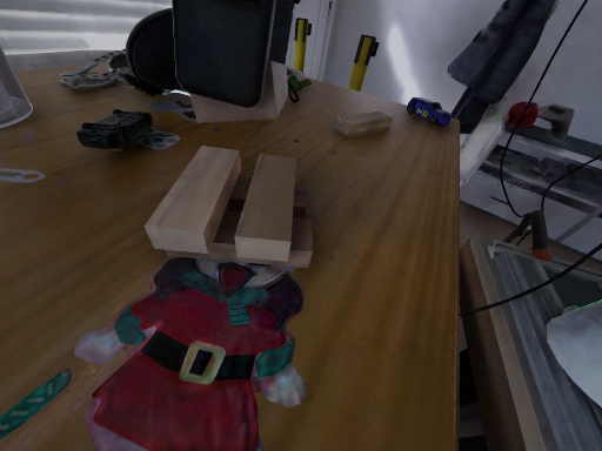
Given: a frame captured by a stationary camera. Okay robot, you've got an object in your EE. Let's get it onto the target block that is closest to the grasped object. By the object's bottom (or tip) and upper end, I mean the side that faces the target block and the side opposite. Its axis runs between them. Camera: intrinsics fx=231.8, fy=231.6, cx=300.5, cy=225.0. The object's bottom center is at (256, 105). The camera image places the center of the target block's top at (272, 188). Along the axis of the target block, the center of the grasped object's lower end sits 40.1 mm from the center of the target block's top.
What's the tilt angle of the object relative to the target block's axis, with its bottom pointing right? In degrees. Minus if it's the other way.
9
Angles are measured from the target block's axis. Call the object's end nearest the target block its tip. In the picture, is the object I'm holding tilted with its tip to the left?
No
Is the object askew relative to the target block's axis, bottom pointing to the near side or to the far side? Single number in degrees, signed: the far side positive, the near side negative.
-12
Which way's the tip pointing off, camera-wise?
Toward the camera.
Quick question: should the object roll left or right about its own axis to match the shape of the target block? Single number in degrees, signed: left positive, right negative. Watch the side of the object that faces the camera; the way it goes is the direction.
0
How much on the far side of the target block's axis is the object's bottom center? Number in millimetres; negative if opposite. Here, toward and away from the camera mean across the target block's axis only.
5.3
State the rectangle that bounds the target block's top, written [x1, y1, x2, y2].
[233, 152, 296, 242]
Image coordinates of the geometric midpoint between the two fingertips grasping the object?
(245, 109)
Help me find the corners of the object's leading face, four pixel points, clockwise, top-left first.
(197, 123), (246, 98), (288, 96), (277, 118)
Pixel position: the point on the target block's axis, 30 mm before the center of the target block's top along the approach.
(275, 135)
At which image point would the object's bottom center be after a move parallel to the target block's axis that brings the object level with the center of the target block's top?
(256, 182)
